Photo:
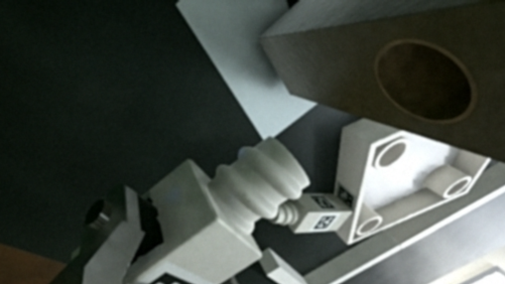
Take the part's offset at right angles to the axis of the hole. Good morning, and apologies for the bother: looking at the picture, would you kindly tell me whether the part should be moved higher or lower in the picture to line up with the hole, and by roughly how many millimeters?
Lower, by 4.2 mm
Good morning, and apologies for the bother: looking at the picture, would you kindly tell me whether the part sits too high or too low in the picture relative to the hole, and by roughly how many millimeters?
Too high, by 4.2 mm
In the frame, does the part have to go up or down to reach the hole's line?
It has to go down in the frame.
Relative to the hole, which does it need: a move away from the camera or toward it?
away
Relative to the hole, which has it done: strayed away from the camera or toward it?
toward
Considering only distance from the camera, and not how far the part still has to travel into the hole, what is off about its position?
It is too close to the camera
